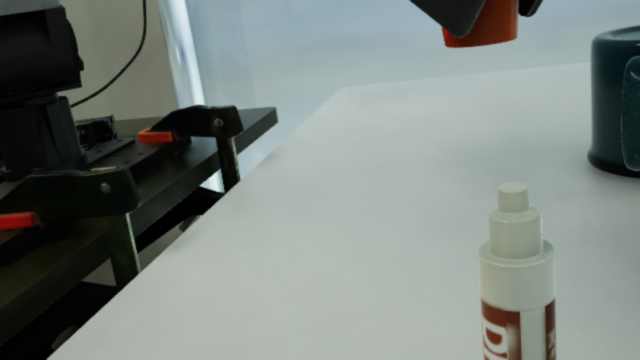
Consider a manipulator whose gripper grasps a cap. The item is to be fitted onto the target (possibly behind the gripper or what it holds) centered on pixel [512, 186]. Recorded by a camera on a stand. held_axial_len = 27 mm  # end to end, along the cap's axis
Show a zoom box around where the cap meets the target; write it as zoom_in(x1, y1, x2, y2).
zoom_in(340, 0, 640, 300)
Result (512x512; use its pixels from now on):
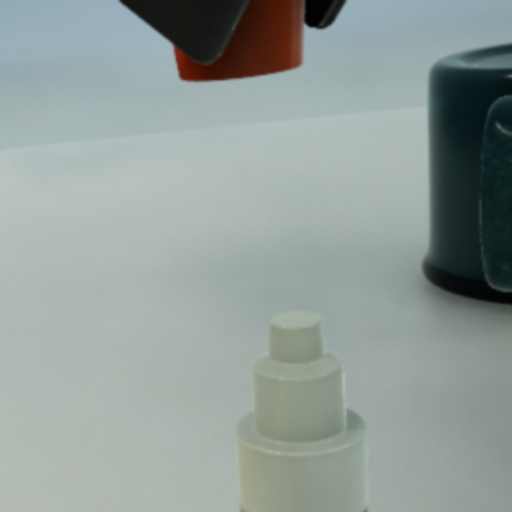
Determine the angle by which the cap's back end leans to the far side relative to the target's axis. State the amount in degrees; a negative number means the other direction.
1
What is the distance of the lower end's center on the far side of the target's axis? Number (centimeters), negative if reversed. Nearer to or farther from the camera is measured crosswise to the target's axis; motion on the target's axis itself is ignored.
0.07
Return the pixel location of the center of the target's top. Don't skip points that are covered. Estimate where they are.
[295, 317]
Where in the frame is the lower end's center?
[240, 72]
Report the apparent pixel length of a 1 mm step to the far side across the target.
2.5
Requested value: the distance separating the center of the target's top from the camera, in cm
15.5 cm
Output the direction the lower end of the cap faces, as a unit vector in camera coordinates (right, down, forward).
[0.14, 0.95, 0.27]
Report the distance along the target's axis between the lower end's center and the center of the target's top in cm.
3.25 cm
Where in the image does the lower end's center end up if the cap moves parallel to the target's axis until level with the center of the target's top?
[257, 318]
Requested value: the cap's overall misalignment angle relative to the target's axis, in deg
1 deg
